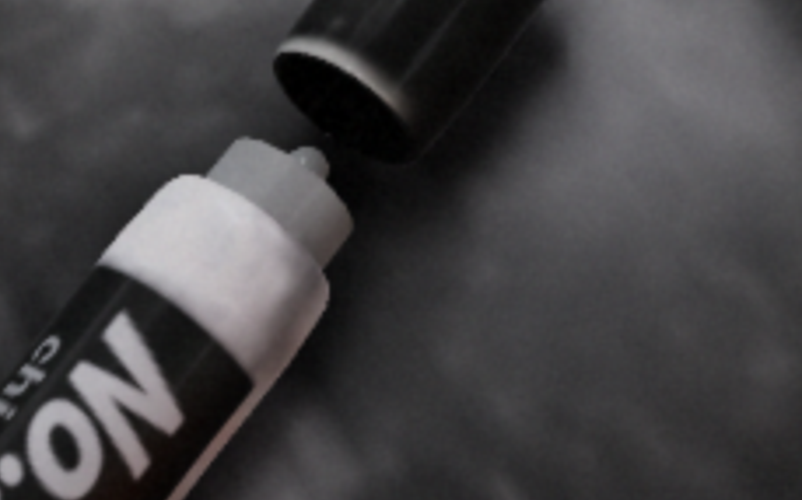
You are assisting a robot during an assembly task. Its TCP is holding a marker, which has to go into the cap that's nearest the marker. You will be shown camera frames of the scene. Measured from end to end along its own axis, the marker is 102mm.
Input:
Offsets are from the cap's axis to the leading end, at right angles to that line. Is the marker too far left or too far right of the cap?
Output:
right
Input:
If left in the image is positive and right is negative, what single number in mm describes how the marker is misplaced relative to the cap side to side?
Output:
-0.7 mm
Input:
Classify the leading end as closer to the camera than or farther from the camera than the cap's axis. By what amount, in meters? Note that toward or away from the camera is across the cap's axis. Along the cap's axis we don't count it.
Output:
farther, 0.0017 m
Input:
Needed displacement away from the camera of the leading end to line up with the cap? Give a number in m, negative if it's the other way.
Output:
-0.0017
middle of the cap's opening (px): (342, 109)
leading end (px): (318, 152)
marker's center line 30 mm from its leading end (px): (110, 414)
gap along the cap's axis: 0.0040 m
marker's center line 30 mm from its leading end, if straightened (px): (111, 417)
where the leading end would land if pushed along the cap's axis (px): (344, 119)
